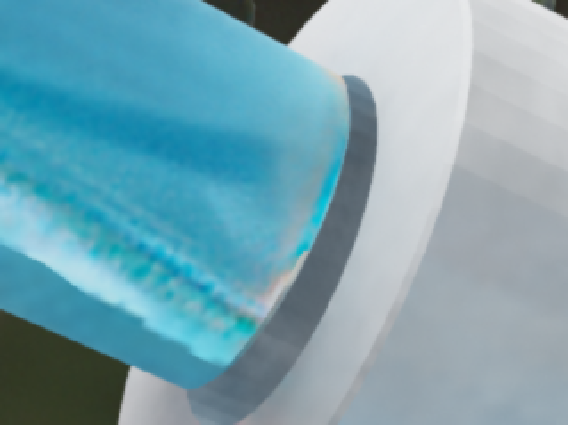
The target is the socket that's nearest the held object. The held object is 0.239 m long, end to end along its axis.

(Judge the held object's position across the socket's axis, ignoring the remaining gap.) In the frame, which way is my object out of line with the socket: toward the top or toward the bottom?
top

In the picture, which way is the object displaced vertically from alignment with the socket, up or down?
Up

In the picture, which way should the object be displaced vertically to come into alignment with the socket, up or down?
Down

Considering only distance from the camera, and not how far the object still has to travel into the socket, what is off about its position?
It is too far from the camera

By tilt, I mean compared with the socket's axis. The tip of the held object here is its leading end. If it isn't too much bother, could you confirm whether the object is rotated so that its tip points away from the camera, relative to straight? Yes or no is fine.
No
